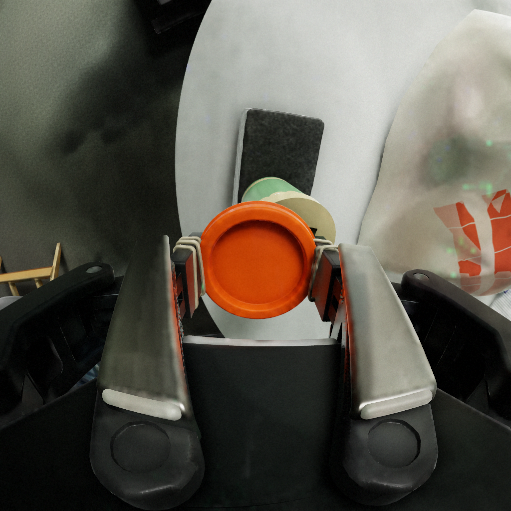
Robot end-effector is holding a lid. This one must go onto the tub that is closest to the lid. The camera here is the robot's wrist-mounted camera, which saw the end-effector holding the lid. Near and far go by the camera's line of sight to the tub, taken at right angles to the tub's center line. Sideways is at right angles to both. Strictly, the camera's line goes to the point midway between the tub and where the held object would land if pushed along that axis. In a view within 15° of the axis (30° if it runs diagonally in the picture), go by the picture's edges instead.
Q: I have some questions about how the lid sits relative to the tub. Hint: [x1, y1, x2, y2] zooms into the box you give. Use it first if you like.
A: [80, 130, 380, 430]
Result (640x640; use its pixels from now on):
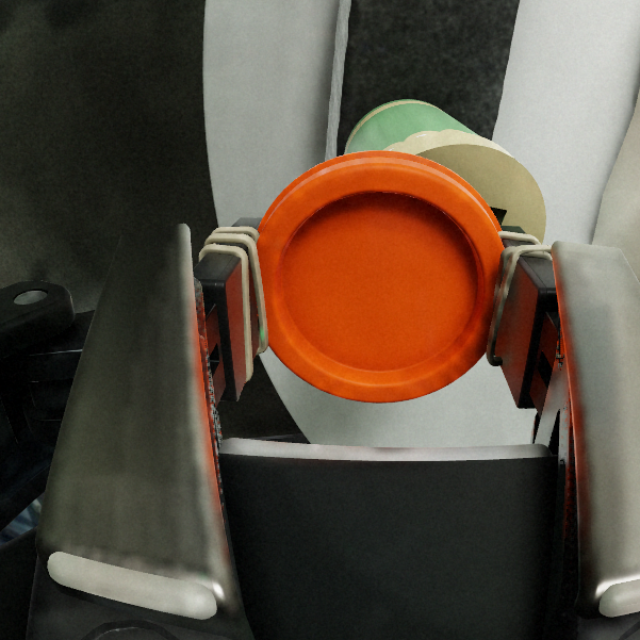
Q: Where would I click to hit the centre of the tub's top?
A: (451, 242)
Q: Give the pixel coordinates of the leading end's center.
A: (379, 280)
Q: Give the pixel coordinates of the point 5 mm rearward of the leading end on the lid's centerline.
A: (379, 291)
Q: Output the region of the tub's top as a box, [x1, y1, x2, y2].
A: [348, 144, 547, 322]
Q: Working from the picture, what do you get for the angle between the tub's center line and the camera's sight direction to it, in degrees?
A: 35.7 degrees
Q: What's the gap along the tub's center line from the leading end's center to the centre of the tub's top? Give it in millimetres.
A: 12.2 mm
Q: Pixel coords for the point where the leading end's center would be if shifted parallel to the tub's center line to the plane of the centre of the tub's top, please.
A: (370, 248)
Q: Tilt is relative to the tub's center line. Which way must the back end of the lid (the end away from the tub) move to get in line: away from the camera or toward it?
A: Away from the camera
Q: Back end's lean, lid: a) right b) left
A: b
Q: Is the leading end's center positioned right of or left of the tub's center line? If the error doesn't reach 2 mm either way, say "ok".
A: Left
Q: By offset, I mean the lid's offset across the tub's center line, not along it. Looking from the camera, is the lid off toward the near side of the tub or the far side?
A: Near side
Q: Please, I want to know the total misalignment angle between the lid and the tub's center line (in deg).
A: 16.2 degrees
